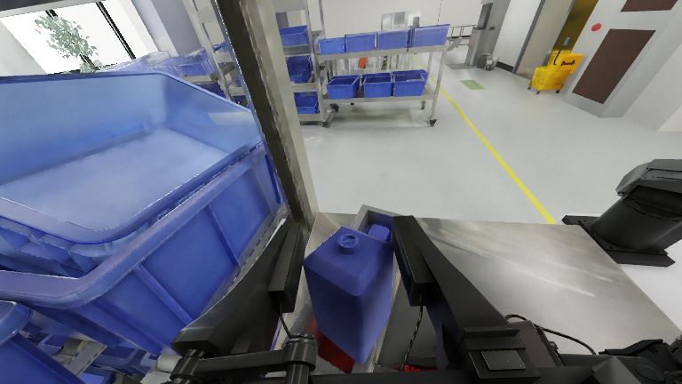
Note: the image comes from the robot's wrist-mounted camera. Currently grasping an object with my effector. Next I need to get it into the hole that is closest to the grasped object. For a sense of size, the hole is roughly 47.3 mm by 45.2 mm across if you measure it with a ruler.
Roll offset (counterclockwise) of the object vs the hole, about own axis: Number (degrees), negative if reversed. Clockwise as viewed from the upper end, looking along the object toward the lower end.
-10
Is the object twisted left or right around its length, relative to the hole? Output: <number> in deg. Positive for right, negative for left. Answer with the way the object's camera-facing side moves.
-10
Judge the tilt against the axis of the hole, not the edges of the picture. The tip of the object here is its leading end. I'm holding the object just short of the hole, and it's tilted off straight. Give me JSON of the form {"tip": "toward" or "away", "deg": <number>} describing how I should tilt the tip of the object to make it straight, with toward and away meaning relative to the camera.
{"tip": "away", "deg": 13}
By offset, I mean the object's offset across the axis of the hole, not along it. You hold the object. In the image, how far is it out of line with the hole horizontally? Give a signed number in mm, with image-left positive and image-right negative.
-14.3 mm
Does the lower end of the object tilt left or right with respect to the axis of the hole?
left
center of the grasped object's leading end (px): (354, 318)
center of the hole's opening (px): (336, 324)
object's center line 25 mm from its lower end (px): (352, 297)
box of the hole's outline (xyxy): [297, 286, 373, 376]
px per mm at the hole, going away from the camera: 1.4
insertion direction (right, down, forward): [0.08, 0.77, 0.64]
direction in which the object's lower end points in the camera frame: [0.08, 0.89, 0.45]
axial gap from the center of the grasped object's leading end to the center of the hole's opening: 9.6 mm
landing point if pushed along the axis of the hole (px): (354, 323)
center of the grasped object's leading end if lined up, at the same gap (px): (335, 320)
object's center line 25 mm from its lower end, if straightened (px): (352, 305)
